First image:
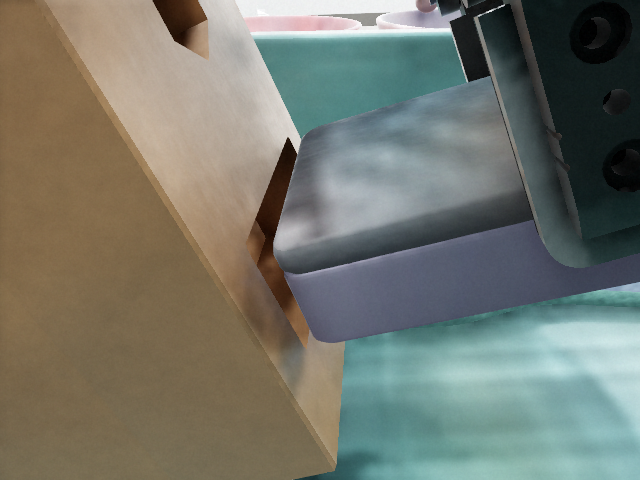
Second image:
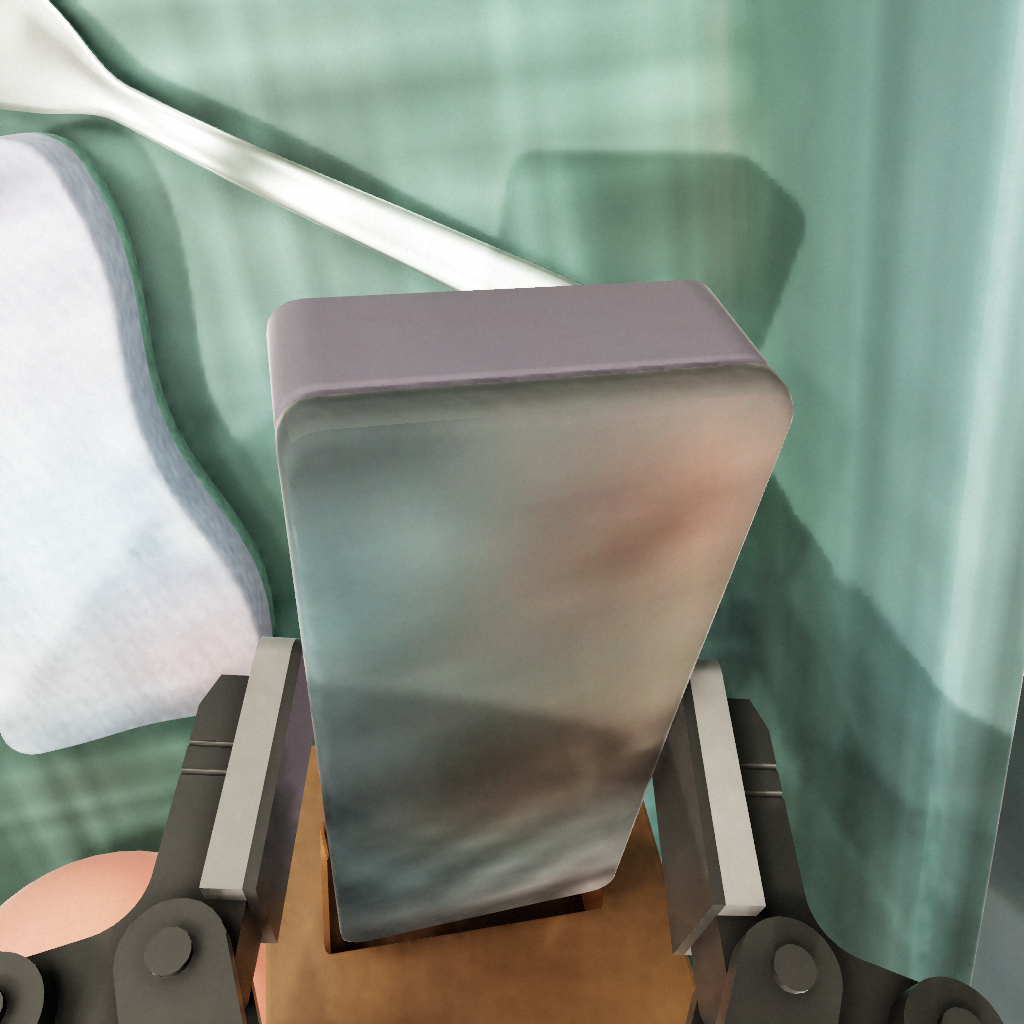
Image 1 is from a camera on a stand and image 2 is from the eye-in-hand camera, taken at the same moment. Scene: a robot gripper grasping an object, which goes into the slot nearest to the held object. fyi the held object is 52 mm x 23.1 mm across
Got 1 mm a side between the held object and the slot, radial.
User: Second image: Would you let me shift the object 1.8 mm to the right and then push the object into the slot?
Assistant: Not yet. That move goes the wrong way. Tilt the object's rear end 4.9° nearer to the camera, pivoting on its leading end. Twist it 3.4° clockwise, as seen from its rear end. Shift the object 1.8 mm to the left. Then slide it straight in.
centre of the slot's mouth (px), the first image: (295, 227)
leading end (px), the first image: (305, 225)
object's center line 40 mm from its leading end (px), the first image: (492, 178)
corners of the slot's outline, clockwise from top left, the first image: (288, 135), (327, 216), (306, 350), (244, 245)
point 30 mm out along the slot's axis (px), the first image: (425, 181)
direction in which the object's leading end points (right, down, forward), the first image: [-0.94, 0.23, 0.25]
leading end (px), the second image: (469, 859)
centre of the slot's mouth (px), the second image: (459, 864)
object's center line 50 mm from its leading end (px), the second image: (485, 719)
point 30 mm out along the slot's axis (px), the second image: (466, 803)
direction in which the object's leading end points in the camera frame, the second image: [-0.09, 0.72, 0.69]
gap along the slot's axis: 2.8 mm
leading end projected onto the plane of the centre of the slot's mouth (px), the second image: (468, 864)
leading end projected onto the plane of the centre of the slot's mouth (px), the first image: (294, 229)
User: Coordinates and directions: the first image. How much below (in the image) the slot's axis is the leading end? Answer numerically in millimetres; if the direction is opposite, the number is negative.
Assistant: 0.4
